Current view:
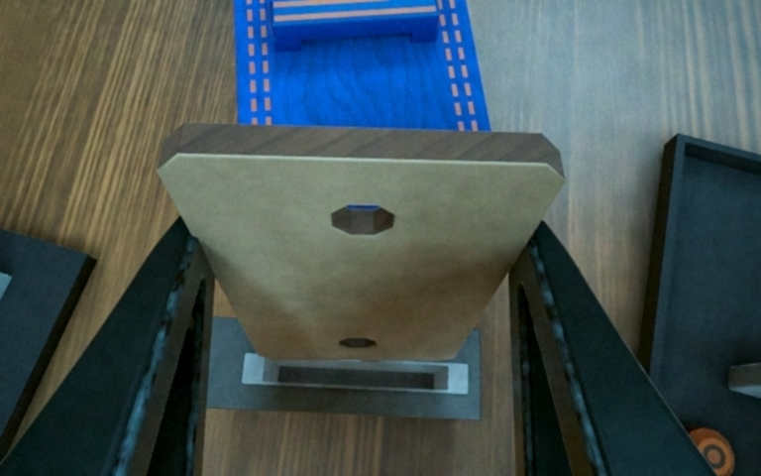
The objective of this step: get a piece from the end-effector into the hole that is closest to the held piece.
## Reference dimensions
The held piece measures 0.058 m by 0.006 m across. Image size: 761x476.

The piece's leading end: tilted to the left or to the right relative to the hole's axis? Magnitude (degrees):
0 degrees

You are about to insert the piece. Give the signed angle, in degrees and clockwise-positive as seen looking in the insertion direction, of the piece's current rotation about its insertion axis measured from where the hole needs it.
-2°

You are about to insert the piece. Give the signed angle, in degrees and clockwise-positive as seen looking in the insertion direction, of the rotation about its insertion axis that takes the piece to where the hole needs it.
+2°

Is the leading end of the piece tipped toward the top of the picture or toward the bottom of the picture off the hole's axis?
down

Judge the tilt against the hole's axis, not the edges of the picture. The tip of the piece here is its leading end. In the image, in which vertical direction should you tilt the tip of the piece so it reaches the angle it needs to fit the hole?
Up

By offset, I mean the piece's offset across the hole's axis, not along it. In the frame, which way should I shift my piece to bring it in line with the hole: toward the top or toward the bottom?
bottom

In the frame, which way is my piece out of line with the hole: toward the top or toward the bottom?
top

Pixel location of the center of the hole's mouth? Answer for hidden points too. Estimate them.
[356, 373]

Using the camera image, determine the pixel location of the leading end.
[357, 350]

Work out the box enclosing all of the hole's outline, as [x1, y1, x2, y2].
[262, 356, 448, 390]

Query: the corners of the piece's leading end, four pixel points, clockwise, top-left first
[270, 340], [443, 342], [444, 361], [268, 359]

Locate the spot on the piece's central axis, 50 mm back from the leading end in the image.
[359, 287]

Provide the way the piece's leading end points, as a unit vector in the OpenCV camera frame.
[-0.05, 0.46, 0.88]

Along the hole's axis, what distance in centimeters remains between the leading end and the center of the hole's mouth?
Hard to tell from nearly end-on: probably 0.50 to 2.40 cm. A side view would help.

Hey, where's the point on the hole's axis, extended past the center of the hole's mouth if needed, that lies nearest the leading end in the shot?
[356, 370]

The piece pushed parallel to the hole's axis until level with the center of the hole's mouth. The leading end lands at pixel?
[357, 355]

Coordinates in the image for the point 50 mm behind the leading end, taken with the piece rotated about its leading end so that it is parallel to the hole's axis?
[357, 325]

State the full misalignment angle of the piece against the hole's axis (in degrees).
10 degrees
